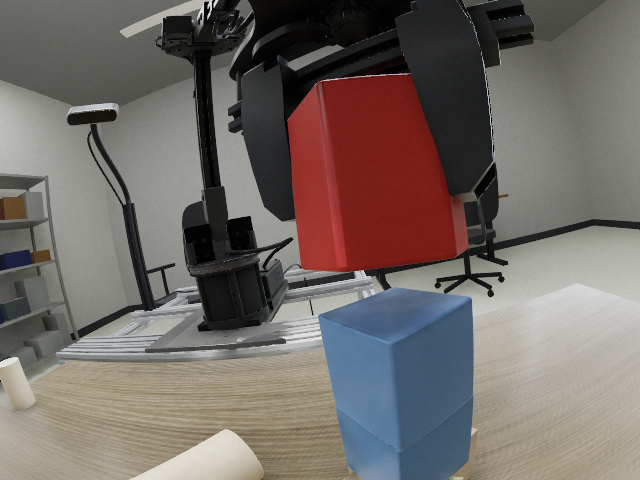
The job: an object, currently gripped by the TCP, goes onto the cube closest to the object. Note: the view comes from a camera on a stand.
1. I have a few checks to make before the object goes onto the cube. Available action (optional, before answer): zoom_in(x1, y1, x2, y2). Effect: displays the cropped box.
zoom_in(240, 10, 600, 370)
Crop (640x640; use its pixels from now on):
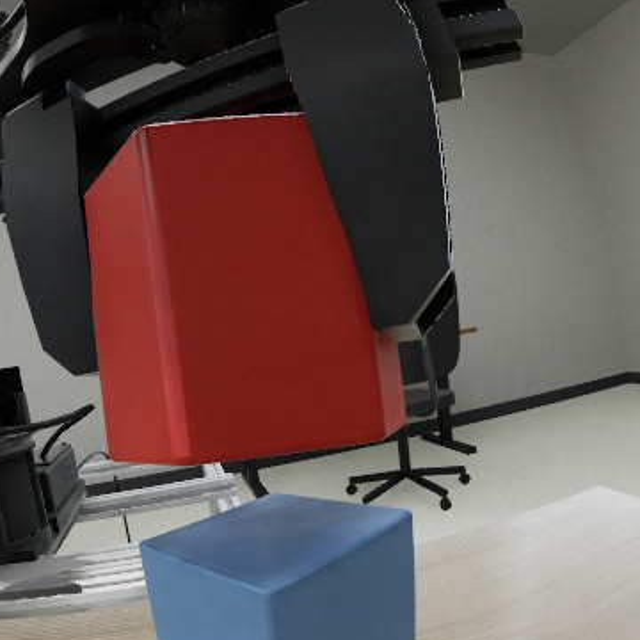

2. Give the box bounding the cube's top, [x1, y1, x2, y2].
[133, 487, 416, 592]

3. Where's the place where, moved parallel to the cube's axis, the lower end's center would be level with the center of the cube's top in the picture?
[273, 522]

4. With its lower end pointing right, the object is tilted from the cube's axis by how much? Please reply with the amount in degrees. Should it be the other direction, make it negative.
-3

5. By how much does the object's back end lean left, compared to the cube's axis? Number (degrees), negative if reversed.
-3

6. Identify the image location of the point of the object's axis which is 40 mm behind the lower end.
[224, 182]

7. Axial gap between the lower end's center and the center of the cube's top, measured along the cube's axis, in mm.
11.9 mm

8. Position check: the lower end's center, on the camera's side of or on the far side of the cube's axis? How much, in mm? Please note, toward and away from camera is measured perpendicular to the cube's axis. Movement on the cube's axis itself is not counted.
far side, 1.9 mm

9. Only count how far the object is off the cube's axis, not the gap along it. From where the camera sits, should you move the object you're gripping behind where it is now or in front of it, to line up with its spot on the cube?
In front

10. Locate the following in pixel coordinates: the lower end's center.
[261, 445]

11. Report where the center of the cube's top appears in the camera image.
[271, 527]

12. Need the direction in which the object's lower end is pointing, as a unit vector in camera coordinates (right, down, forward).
[0.12, 0.99, -0.02]

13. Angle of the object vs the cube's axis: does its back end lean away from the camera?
yes

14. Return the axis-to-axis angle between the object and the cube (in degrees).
7 deg
